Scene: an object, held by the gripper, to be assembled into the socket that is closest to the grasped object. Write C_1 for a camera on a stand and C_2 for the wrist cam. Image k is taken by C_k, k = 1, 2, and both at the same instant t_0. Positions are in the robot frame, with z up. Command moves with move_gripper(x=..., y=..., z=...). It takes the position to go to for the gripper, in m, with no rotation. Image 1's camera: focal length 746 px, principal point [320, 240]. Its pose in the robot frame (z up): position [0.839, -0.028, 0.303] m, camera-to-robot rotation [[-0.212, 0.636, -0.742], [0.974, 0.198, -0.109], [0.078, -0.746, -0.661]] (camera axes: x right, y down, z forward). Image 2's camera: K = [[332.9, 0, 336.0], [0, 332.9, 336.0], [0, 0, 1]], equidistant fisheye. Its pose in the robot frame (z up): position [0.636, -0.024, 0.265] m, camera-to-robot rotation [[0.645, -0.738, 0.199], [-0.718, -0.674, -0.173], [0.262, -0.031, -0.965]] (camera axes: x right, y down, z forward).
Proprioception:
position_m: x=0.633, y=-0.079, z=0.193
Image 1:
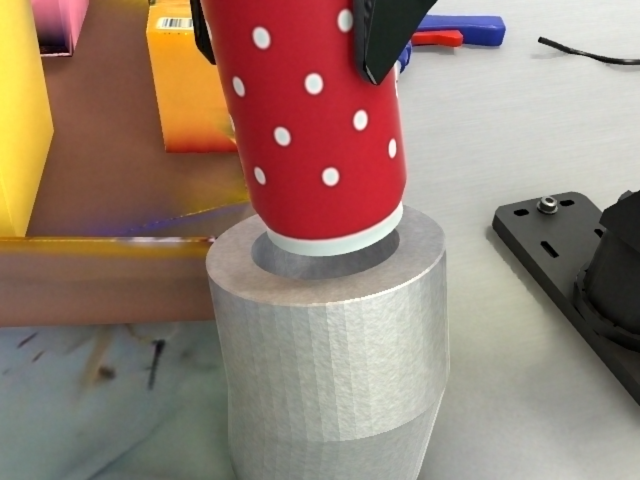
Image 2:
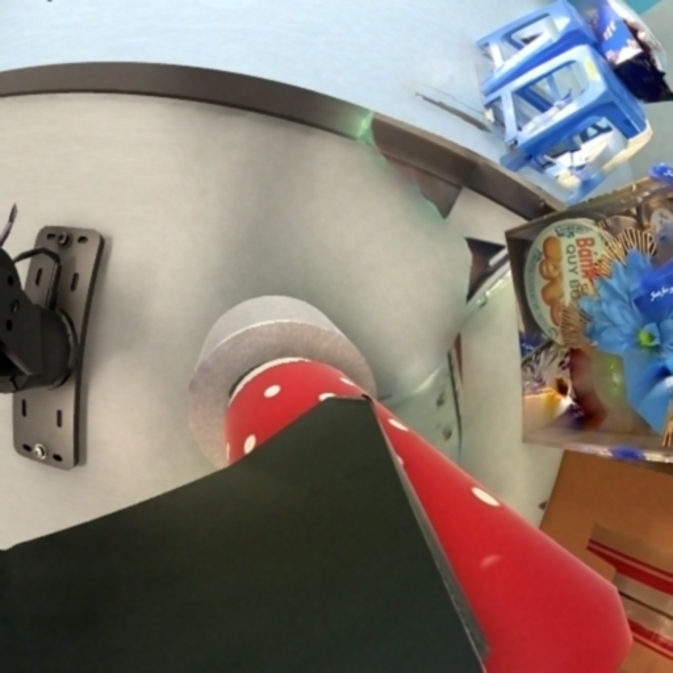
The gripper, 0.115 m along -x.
move_gripper(x=0.518, y=-0.079, z=0.193)
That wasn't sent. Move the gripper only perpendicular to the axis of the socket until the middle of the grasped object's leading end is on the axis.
move_gripper(x=0.627, y=-0.085, z=0.190)
